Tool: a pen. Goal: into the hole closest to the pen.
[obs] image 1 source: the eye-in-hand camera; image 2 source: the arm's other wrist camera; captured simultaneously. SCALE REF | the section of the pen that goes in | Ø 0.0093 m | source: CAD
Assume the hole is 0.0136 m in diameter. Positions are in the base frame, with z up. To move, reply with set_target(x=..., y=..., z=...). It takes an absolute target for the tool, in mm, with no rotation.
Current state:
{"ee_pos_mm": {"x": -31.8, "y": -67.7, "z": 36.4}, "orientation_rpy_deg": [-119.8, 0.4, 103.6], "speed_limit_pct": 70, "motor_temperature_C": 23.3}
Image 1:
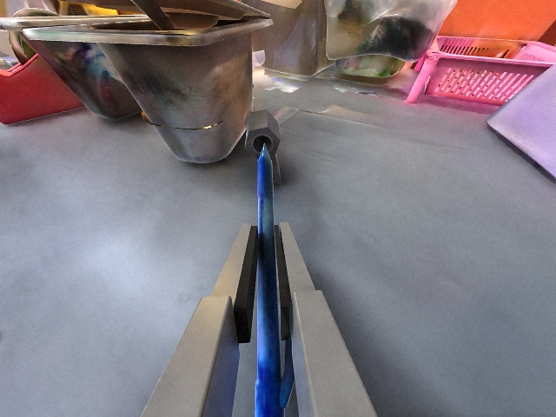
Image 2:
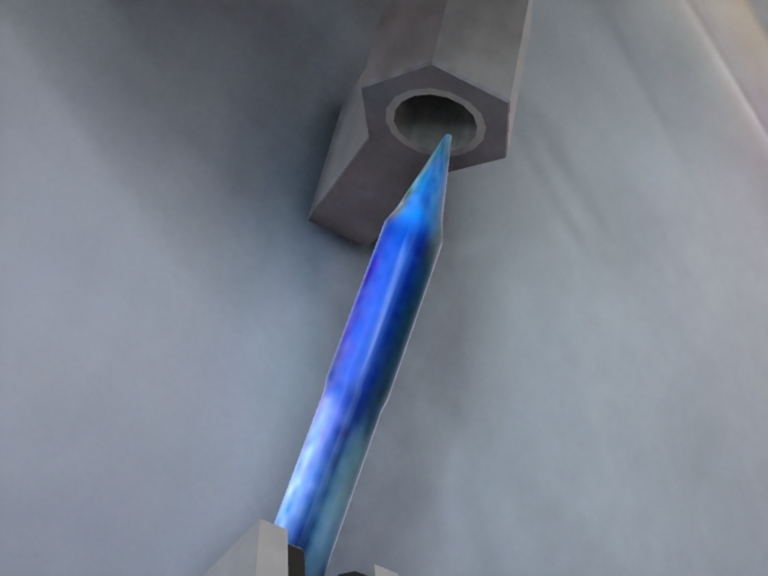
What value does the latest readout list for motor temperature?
23.3 C
